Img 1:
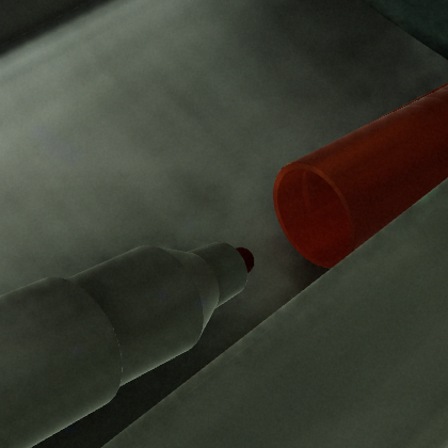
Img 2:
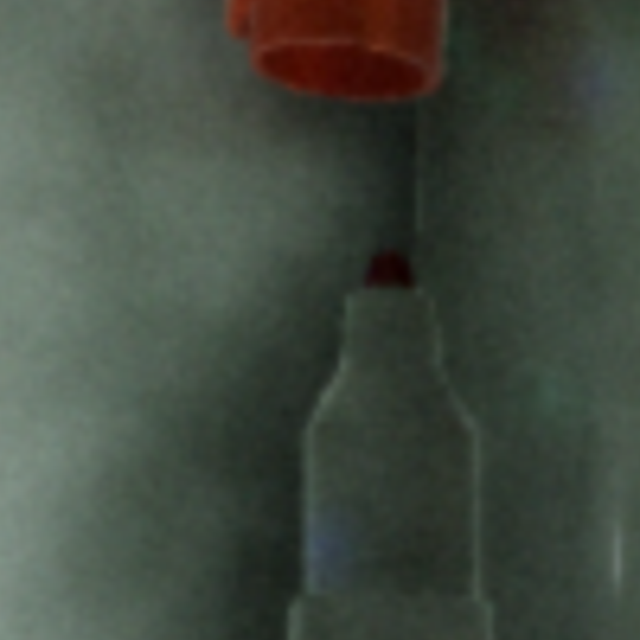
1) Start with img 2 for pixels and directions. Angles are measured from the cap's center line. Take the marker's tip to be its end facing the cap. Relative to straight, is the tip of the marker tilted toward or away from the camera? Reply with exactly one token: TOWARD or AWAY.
AWAY
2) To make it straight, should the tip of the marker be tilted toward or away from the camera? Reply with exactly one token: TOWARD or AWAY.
TOWARD
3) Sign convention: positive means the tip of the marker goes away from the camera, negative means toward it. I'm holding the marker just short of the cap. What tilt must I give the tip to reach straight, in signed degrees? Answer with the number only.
-6
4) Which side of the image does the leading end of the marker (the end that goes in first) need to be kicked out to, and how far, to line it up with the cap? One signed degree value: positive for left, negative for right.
-6°
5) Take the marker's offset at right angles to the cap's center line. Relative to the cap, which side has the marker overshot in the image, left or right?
Right
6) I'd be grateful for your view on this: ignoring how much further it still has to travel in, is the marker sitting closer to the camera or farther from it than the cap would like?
closer
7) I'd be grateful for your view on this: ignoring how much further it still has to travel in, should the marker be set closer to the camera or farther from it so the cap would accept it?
farther
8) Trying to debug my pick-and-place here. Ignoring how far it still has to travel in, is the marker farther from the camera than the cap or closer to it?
Closer
